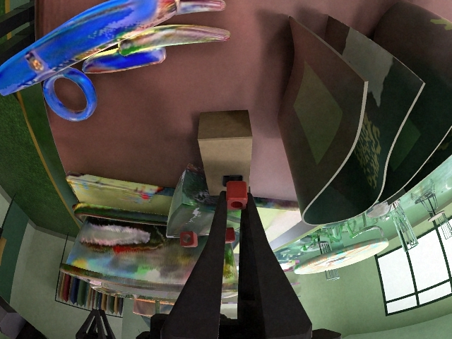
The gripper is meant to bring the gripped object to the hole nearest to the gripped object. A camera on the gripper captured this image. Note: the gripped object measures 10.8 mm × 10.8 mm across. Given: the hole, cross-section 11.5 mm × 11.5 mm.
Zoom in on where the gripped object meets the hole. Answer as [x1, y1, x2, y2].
[180, 110, 280, 210]
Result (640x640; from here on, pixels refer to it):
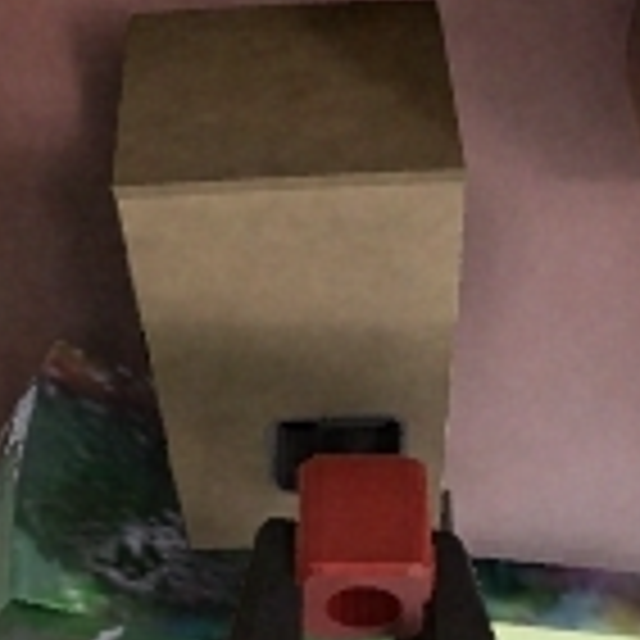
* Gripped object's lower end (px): [361, 490]
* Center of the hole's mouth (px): [337, 456]
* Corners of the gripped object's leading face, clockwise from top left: [299, 450], [428, 451], [419, 527], [299, 526]
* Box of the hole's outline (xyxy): [268, 415, 402, 494]
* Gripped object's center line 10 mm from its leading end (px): [363, 587]
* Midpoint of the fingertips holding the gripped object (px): [352, 550]
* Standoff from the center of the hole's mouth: 4.8 mm
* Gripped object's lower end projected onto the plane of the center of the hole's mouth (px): [358, 444]

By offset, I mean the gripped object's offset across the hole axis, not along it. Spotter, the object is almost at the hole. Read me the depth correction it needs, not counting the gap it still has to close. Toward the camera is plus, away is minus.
-1.7 mm

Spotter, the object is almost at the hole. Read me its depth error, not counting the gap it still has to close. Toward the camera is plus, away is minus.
+1.7 mm

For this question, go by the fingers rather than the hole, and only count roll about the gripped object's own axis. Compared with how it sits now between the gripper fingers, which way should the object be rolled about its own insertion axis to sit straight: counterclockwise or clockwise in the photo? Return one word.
clockwise

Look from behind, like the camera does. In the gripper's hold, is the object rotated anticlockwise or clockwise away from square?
It's rotated anticlockwise by 6 degrees.
